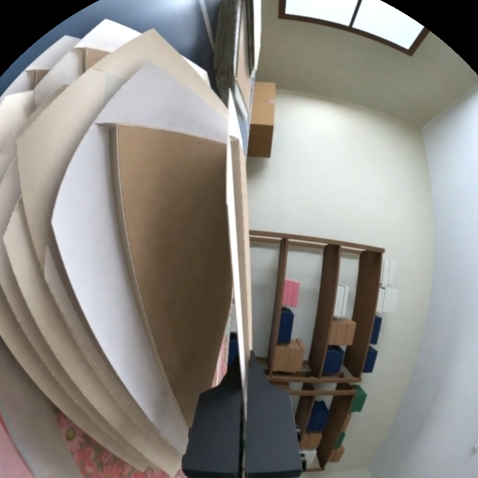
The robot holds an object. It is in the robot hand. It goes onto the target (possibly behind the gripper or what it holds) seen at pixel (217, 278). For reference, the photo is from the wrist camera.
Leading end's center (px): [246, 279]
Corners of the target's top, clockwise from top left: [117, 119], [237, 146], [231, 300], [199, 448]
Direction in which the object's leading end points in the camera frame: [-1.00, 0.03, 0.06]
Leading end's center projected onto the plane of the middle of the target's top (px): [220, 276]
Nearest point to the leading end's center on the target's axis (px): [245, 281]
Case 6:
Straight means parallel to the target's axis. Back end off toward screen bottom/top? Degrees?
Toward screen top, 7°
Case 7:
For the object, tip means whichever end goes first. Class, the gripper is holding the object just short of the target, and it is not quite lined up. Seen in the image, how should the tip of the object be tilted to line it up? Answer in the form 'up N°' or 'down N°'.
up 7°
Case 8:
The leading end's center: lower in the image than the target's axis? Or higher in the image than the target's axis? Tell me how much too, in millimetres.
Higher, 1.8 mm
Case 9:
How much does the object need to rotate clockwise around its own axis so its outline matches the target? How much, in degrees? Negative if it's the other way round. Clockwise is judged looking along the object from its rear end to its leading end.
-2
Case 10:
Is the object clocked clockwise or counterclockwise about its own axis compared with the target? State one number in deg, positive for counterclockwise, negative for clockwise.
-2
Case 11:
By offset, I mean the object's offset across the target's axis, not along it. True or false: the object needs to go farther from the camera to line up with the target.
False
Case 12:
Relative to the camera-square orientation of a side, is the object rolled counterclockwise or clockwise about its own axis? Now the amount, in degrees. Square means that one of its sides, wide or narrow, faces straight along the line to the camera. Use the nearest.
Counterclockwise, 30 deg
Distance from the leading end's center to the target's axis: 16.1 mm
